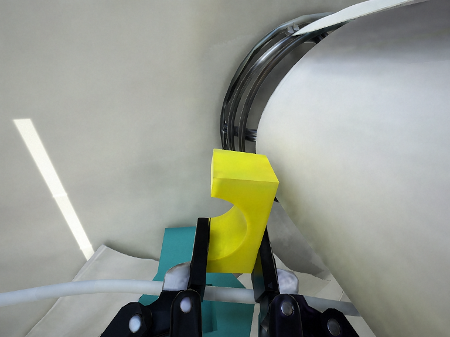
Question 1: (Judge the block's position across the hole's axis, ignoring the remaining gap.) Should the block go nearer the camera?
Yes
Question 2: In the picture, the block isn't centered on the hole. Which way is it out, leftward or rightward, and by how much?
Rightward, 15 mm
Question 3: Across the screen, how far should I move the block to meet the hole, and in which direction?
15 mm to the left
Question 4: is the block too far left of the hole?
no
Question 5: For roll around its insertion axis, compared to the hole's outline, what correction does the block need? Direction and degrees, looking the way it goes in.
Counterclockwise 11°
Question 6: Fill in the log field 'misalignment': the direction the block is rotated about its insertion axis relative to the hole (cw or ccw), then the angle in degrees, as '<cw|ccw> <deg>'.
cw 11
